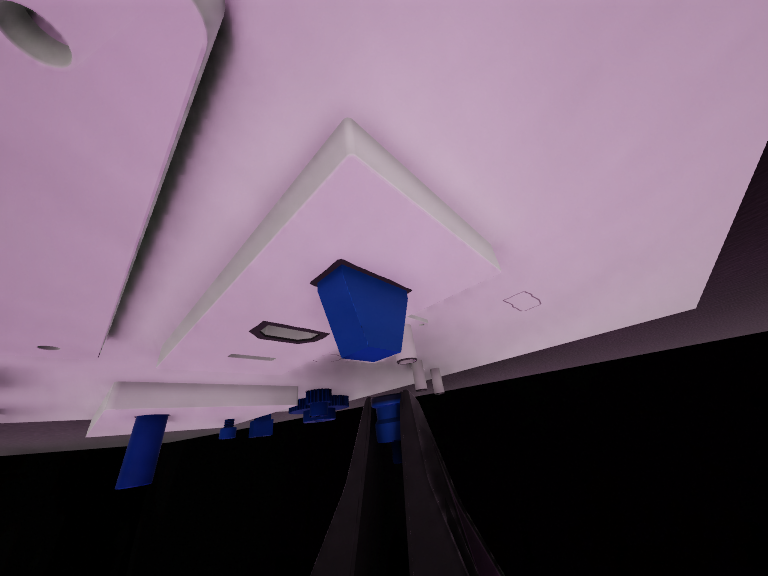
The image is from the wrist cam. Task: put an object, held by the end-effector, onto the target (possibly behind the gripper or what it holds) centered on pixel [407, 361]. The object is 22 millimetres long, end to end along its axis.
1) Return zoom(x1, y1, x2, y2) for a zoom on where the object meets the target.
zoom(270, 340, 460, 530)
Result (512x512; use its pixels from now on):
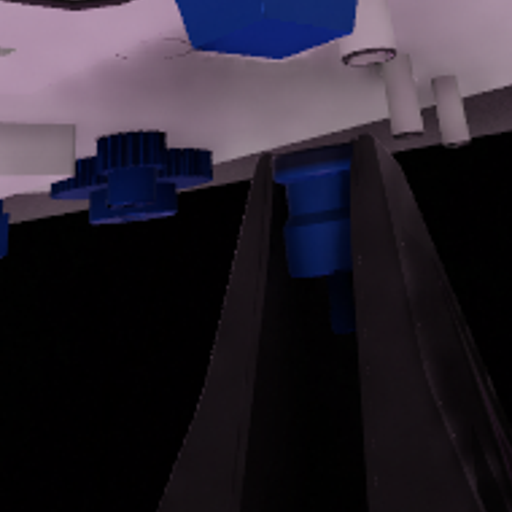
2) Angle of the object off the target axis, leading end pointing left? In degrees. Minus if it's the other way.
1
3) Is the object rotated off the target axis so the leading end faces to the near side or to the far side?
Near side
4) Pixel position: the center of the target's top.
(369, 59)
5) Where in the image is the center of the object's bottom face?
(319, 149)
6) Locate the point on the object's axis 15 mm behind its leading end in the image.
(337, 271)
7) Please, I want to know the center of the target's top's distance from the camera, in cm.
11.0 cm
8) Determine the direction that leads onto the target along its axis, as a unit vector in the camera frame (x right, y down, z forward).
[-0.12, -0.87, 0.48]
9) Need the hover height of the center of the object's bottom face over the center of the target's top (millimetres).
11.5
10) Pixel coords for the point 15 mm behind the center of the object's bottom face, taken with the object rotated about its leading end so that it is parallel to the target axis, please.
(334, 272)
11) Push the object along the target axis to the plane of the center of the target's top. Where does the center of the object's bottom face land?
(309, 66)
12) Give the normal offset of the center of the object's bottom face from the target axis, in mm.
9.1
